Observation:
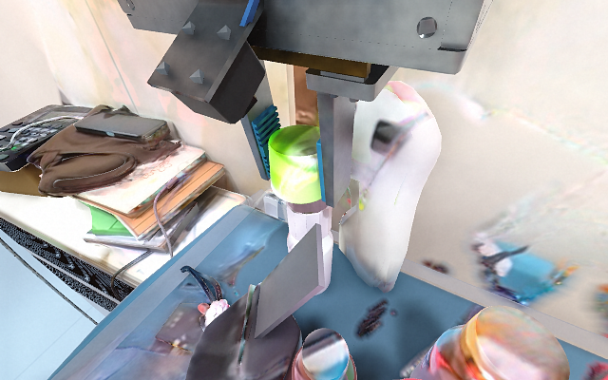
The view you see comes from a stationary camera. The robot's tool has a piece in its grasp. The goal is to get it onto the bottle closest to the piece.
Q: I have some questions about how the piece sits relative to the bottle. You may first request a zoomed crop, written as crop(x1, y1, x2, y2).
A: crop(230, 130, 380, 280)
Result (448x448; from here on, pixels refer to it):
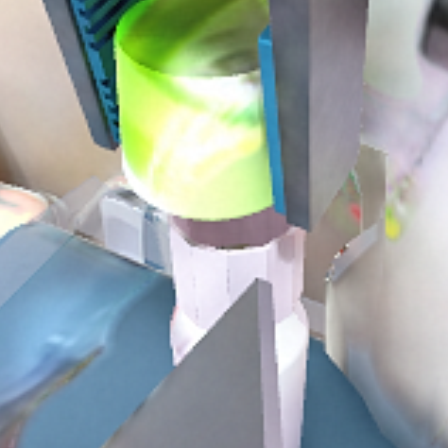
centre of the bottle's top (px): [234, 203]
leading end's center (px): [214, 158]
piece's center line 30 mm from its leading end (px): [209, 42]
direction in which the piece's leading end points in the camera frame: [0.03, 0.75, 0.66]
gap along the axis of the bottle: 19.8 mm
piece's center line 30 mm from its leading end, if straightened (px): [209, 42]
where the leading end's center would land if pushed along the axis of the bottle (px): [217, 222]
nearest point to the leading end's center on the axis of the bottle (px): [233, 140]

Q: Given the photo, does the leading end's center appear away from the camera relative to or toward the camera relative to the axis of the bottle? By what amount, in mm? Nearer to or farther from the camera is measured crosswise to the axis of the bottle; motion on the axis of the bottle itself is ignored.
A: toward, 6.3 mm

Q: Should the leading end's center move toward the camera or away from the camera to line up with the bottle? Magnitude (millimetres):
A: away, 6.3 mm

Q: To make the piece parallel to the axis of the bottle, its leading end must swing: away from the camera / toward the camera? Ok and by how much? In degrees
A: 0°

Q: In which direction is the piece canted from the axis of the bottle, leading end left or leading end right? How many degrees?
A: 0°

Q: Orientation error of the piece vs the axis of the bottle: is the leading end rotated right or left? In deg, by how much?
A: 0°
